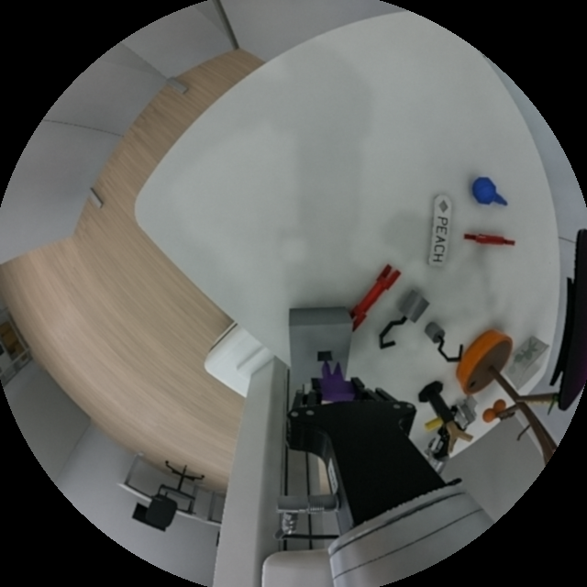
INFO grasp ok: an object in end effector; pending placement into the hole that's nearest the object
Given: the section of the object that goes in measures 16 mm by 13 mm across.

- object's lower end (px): (330, 365)
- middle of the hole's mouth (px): (325, 356)
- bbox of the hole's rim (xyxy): [317, 350, 333, 361]
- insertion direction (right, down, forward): [0.00, -0.38, 0.93]
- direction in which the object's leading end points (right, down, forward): [0.00, -0.38, 0.93]
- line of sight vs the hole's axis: 40 degrees
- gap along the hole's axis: 9 mm
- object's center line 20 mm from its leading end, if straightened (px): (333, 378)
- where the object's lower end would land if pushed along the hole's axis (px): (329, 360)

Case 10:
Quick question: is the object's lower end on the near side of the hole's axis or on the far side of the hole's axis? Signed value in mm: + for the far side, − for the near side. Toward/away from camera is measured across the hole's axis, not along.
7

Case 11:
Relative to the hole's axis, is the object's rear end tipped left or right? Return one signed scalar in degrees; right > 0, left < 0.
0

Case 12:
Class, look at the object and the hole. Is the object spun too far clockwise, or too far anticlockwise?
clockwise

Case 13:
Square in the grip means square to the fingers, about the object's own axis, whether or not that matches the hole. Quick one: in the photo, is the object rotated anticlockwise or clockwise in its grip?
It's rotated clockwise in its grip.

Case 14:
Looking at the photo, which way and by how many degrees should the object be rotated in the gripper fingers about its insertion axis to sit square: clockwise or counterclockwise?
counterclockwise, 9°
